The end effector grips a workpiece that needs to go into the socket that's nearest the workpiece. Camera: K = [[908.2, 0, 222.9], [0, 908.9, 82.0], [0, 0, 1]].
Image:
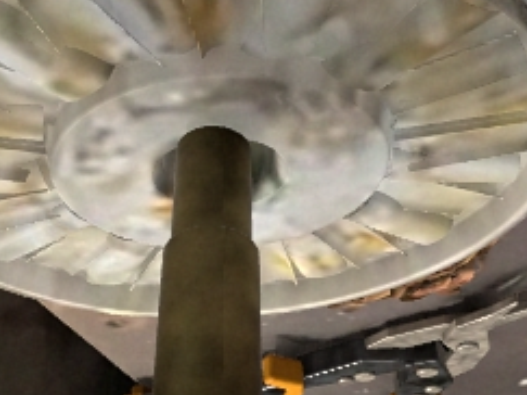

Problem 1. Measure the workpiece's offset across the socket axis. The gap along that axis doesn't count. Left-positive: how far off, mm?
1.0 mm
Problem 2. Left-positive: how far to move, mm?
-1.0 mm
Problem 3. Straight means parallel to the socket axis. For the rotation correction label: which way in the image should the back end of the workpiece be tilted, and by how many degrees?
Right, 3°
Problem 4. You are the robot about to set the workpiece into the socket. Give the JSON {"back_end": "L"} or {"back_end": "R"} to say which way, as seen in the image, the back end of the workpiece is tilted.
{"back_end": "L"}
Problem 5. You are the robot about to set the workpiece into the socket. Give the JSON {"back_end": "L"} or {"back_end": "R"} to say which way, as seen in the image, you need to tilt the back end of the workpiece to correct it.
{"back_end": "R"}
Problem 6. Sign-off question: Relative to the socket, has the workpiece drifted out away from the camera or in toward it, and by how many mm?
In toward the camera, 14.3 mm
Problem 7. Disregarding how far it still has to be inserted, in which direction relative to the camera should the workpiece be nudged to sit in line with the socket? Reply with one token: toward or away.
away
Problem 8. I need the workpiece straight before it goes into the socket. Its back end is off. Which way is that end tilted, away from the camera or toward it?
Toward the camera.
